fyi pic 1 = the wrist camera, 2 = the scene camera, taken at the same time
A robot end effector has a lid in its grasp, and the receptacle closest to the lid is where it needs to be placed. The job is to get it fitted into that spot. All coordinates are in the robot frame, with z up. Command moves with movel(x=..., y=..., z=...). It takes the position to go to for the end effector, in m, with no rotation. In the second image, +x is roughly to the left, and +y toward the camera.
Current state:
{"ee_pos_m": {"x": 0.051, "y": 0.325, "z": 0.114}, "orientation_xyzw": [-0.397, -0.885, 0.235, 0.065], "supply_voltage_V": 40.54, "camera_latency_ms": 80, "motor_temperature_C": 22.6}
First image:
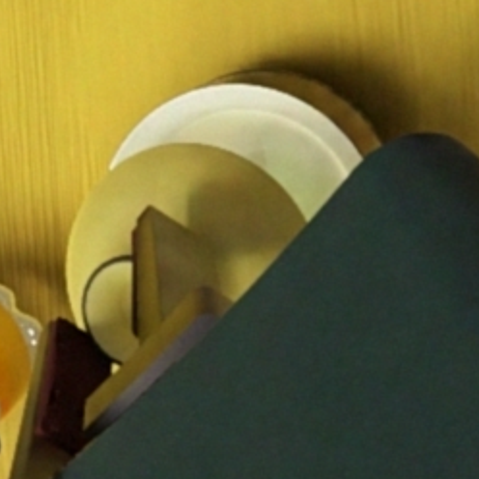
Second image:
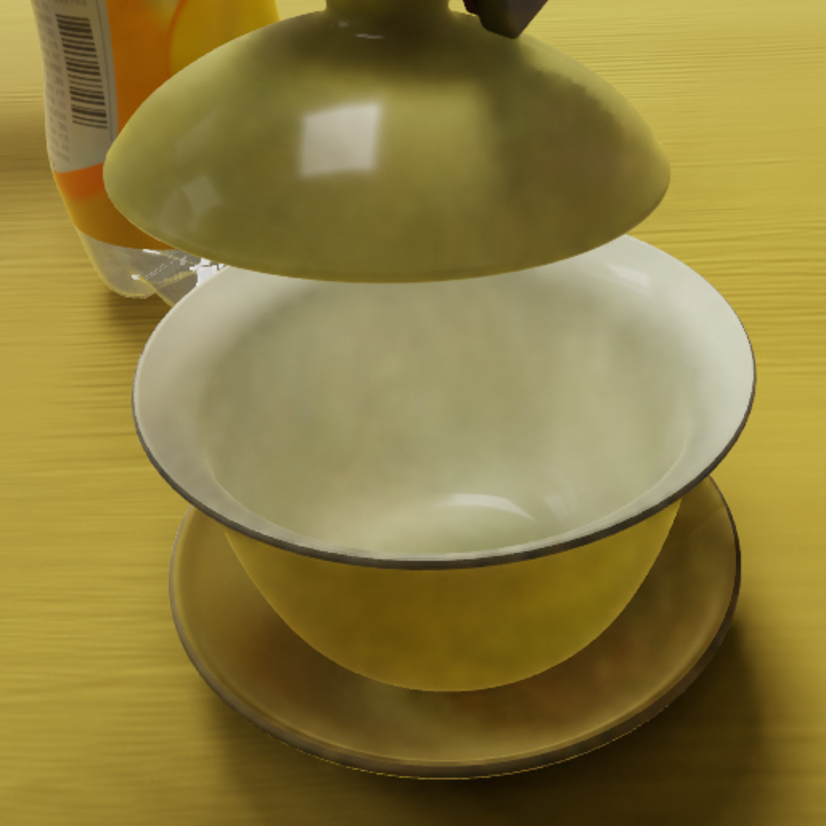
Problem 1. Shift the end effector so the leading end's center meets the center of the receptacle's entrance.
movel(x=0.046, y=0.330, z=0.087)
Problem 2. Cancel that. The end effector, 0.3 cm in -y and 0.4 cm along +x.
movel(x=0.055, y=0.322, z=0.114)
